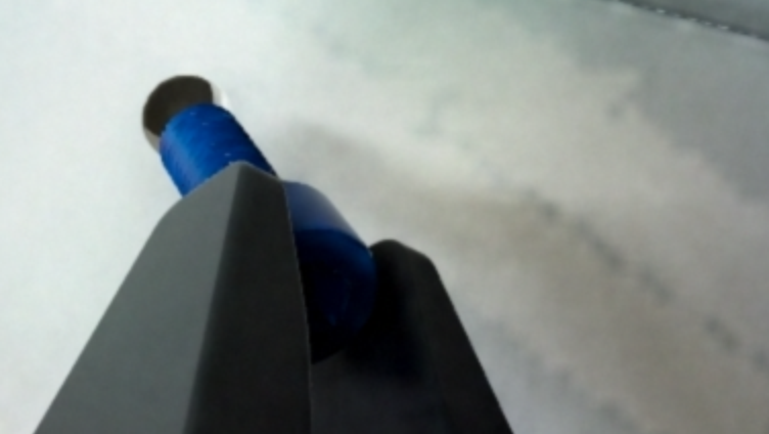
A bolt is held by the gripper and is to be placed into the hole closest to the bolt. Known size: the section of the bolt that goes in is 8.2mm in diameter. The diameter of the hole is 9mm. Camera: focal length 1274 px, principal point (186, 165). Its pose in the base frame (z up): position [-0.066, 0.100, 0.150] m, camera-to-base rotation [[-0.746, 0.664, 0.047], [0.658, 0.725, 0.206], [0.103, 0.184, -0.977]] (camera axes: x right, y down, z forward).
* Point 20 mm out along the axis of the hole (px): (210, 152)

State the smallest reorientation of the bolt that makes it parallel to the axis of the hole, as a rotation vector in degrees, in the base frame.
[19, -3, 0]
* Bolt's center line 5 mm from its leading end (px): (213, 163)
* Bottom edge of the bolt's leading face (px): (194, 179)

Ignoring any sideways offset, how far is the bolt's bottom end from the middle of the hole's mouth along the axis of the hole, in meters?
Unclear when looking along the axis: roughly 0.0090 to 0.0230 m. A side view would settle it.
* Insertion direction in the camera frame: [-0.10, -0.18, 0.98]
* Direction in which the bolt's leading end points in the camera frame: [-0.27, -0.44, 0.86]
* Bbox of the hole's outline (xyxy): [143, 75, 229, 161]

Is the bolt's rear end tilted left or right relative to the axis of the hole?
Right

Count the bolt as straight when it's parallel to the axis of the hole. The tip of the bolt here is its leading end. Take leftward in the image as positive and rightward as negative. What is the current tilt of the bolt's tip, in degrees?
10.1°

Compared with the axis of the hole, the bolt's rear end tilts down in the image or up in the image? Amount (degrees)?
Down, 15.8 degrees

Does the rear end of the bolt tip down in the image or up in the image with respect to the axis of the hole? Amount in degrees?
Down, 15.8 degrees
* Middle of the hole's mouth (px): (187, 118)

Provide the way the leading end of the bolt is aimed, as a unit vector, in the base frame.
[-0.05, -0.32, -0.95]
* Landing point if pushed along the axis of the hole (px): (186, 122)
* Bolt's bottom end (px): (198, 140)
